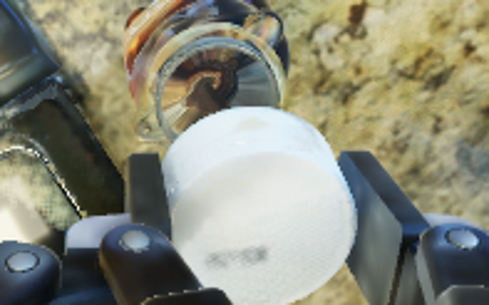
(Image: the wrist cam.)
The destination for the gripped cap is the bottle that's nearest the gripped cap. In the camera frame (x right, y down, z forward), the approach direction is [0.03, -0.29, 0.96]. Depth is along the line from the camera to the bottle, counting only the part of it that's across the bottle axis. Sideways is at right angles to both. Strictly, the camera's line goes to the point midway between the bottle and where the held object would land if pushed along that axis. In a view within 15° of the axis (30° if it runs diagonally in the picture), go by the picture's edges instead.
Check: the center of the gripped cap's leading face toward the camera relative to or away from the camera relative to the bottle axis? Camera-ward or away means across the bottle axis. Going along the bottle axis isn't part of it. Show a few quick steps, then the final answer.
Leading end at [245, 187], bottle at [218, 105]
Gap along the axis ≈ 38.2 mm
Pushed straight on, it lands at [228, 138]
Its miss has a component of 34.5 px away from the camera
Scale that way ≈ 3.51 px/mm
Offset = 34.5 / 3.51 = 9.8 mm
=> away

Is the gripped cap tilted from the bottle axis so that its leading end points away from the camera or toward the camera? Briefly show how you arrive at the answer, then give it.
If it were straight, the gripped cap would be seen about 22° from end-on
It's seen about 33° from end-on
Its tail end leans 33 - 22 = 11° away from the camera, so its leading end points toward the camera
=> toward

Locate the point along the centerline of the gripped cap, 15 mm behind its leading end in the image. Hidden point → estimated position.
[257, 224]

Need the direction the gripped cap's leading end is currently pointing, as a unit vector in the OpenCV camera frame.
[-0.02, -0.46, 0.89]

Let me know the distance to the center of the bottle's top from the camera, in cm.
20.7 cm

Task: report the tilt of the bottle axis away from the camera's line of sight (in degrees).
15 degrees

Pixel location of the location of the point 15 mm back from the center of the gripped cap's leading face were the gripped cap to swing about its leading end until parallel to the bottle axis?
[254, 212]
